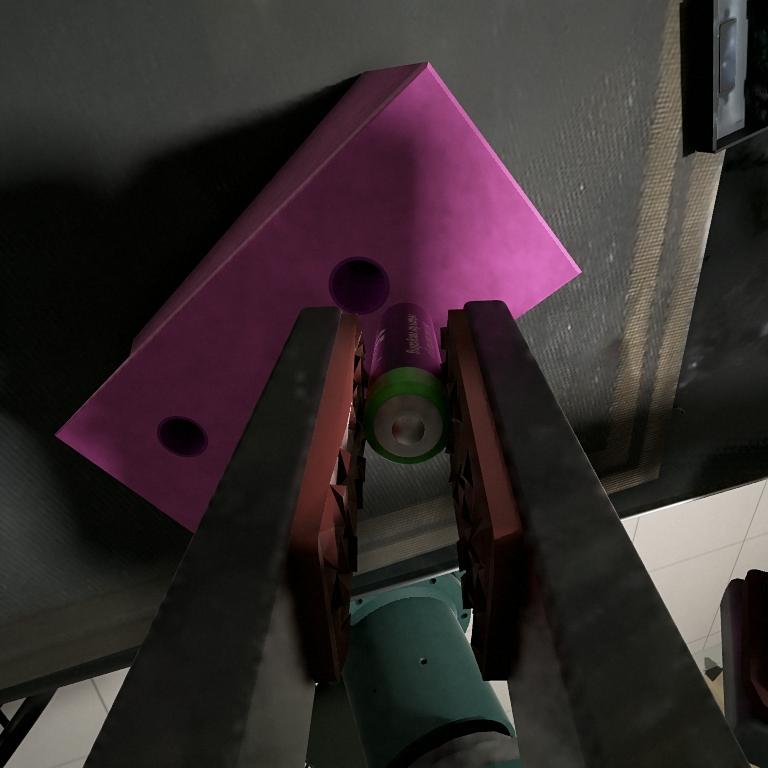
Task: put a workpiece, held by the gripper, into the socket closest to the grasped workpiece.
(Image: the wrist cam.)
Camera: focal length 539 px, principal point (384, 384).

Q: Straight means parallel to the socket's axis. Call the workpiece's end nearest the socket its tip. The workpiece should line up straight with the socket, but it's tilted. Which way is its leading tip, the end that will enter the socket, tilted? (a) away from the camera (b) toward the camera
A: a
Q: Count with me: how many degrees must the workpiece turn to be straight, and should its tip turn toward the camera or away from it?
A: 10 degrees, toward the camera.
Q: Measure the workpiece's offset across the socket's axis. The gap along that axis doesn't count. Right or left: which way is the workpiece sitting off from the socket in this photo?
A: right
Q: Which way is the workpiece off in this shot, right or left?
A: It's off to the right.
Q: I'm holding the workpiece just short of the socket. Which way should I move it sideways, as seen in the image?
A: Left.
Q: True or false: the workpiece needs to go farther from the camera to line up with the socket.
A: True
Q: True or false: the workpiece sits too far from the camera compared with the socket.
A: False
